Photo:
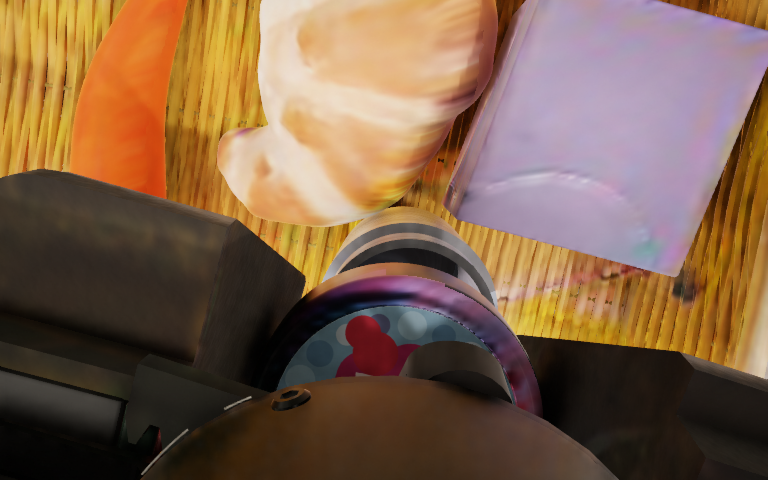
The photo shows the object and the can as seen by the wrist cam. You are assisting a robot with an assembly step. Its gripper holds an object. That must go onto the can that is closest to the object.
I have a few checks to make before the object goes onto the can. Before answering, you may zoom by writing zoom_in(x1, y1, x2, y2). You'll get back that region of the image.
zoom_in(140, 20, 600, 480)
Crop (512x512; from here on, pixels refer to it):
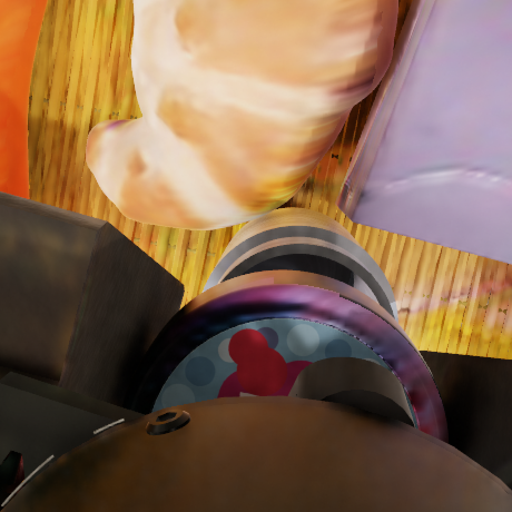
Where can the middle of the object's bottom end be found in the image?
[282, 416]
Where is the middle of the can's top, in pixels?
[298, 341]
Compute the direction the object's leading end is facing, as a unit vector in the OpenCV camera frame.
[0.01, -0.10, 0.99]
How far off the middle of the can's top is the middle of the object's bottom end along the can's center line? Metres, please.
Can't tell exactly from nearly end-on: roughly 0.0240 to 0.0420 m. A look from the side would settle it.
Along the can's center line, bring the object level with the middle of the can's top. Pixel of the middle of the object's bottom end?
[281, 366]
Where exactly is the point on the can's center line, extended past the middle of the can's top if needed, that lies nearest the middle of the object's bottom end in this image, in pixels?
[303, 385]
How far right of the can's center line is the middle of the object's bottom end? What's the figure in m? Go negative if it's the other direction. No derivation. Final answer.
-0.0035
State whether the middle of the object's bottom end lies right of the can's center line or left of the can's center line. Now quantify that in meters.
0.0035 m left
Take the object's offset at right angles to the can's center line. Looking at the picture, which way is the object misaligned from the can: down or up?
Down
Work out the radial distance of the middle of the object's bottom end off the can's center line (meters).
0.0064
